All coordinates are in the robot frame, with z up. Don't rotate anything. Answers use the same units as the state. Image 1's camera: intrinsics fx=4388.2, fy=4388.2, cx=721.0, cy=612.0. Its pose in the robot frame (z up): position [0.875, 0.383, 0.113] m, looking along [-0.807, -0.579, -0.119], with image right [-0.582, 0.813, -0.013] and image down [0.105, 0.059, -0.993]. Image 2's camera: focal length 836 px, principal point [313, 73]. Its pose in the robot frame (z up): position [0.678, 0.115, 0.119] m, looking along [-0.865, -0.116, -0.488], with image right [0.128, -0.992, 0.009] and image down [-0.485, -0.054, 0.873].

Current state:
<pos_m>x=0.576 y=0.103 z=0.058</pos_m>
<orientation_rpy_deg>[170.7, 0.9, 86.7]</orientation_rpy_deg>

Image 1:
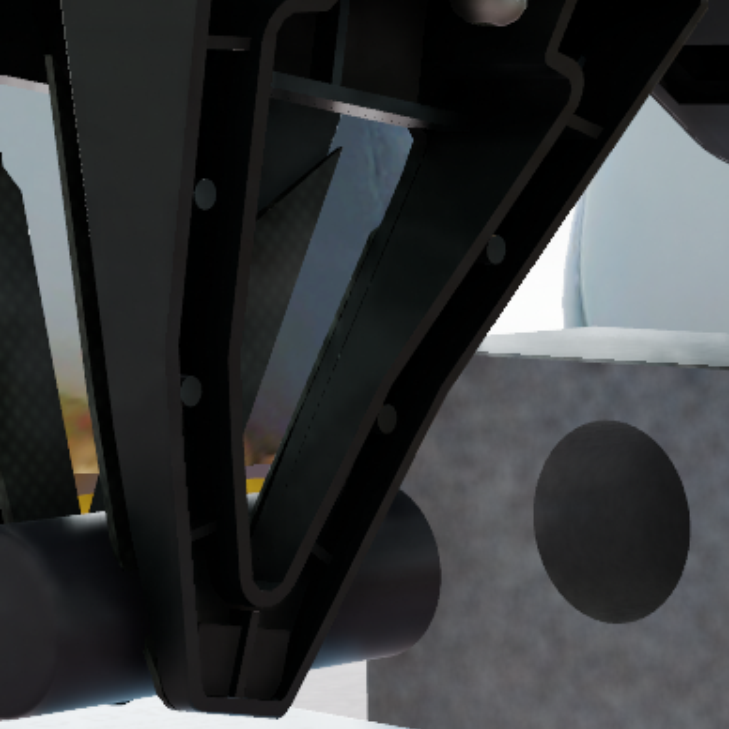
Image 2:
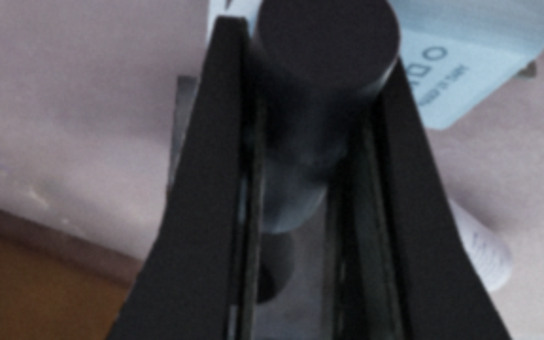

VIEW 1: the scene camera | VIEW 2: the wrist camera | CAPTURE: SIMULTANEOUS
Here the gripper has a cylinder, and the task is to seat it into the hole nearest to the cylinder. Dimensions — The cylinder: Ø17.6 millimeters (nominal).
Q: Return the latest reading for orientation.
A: [170.7, 0.9, 86.7]
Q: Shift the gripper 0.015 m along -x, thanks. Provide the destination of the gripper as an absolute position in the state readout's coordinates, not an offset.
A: x=0.561 y=0.103 z=0.058
